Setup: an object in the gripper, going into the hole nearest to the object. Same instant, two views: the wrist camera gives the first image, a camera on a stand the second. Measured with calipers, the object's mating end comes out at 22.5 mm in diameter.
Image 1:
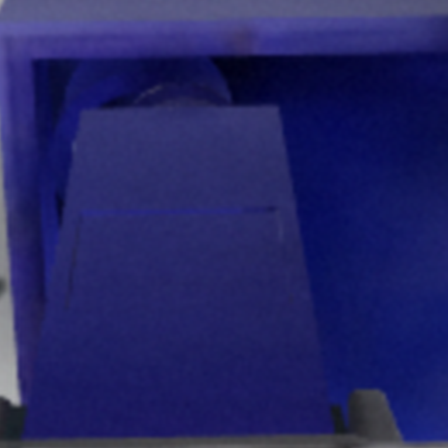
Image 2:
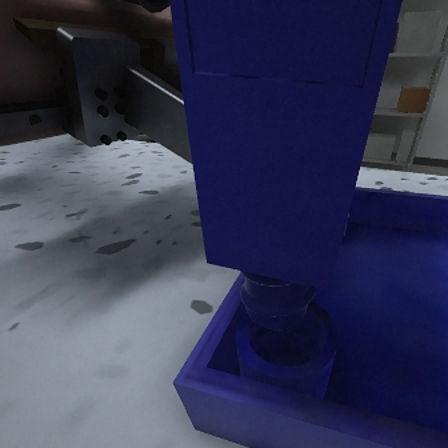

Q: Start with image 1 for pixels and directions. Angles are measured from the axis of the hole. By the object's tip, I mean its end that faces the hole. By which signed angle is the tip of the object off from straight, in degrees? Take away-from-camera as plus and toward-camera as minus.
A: -3°
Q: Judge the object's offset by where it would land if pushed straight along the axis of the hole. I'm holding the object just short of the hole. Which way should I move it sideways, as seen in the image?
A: Left.
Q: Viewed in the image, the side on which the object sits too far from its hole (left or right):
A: Right
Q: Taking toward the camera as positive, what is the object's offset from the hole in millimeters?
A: 6 mm
